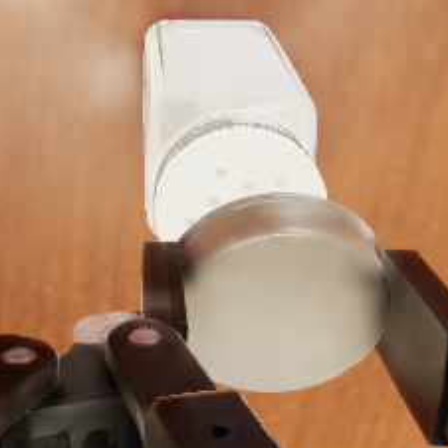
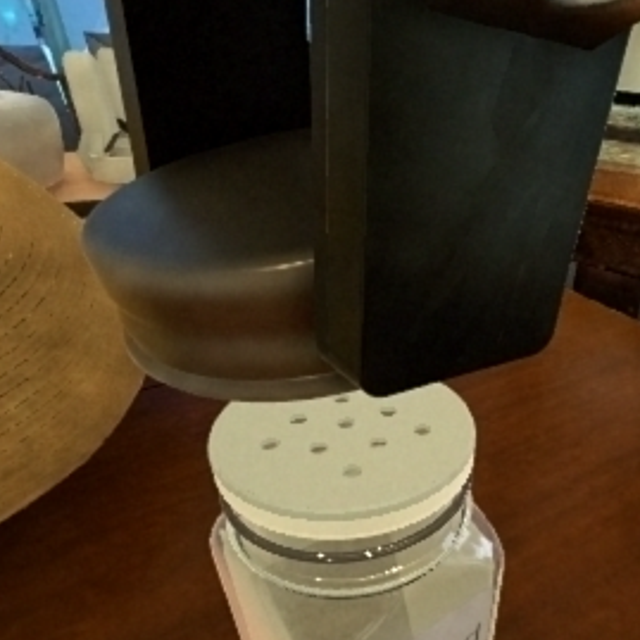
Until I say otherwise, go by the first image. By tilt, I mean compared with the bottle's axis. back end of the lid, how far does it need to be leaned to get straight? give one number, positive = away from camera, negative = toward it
-9.5°

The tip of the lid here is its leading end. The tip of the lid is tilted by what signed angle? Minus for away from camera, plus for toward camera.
+9.5°

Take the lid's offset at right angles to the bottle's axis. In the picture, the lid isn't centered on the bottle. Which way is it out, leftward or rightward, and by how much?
Rightward, 2.5 mm

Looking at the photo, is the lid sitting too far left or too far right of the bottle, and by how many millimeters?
Too far right, 2.5 mm

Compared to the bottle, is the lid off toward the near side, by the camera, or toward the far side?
Toward the far side, 4.1 mm.

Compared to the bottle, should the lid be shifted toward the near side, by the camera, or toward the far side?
Toward the near side, 4.1 mm.
